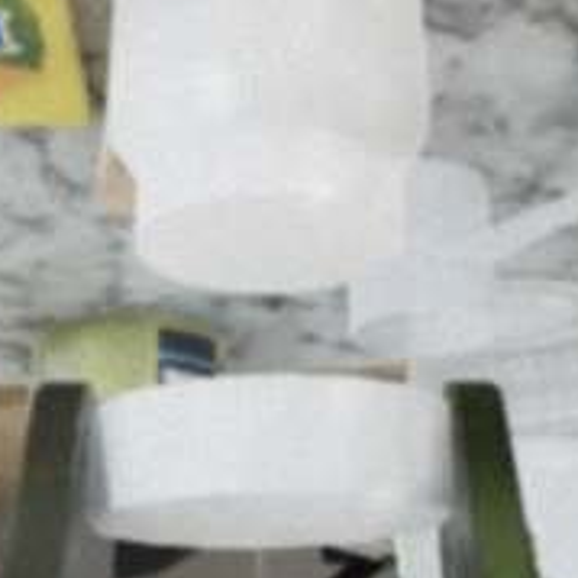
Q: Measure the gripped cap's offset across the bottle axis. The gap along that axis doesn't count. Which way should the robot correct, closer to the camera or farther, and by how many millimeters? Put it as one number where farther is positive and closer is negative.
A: +16.6 mm
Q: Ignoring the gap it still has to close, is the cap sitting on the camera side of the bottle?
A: Yes
